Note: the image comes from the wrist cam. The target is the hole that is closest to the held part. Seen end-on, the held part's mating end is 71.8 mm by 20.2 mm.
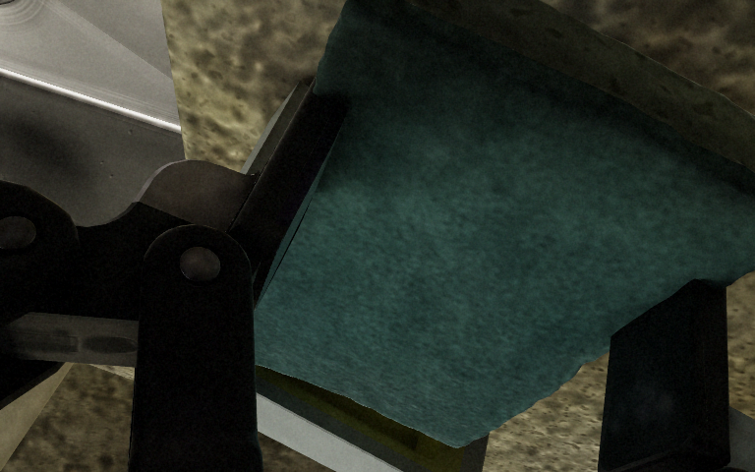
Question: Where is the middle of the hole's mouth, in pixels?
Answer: [345, 369]
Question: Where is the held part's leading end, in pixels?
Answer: [352, 372]
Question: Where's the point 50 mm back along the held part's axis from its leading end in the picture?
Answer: [422, 289]
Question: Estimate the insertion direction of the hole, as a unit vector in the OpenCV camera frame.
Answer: [-0.53, 0.40, 0.75]
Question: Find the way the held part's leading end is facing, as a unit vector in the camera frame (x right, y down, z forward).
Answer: [-0.33, 0.52, 0.78]
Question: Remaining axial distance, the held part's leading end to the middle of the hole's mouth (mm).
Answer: 8.3 mm
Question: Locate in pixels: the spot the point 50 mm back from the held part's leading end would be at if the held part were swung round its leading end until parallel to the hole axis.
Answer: [466, 316]
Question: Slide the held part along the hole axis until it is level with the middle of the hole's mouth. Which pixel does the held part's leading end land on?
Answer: [337, 379]
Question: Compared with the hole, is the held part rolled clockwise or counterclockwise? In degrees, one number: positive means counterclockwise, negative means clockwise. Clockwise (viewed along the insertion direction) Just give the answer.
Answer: 1
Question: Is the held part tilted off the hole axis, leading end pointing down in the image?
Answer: Yes
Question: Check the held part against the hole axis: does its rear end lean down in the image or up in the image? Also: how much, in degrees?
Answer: Up, 11°
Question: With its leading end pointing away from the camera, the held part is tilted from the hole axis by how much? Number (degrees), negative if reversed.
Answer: 8
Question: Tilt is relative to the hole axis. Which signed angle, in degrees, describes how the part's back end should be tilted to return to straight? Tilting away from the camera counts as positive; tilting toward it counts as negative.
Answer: +8°
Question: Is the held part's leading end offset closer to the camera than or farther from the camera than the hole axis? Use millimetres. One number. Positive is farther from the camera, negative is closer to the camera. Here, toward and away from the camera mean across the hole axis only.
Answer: -4.0
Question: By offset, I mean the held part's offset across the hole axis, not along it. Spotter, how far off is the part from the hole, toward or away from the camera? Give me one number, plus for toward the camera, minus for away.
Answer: +4.0 mm
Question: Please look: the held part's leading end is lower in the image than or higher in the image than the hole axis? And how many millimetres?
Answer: Lower, 1.5 mm
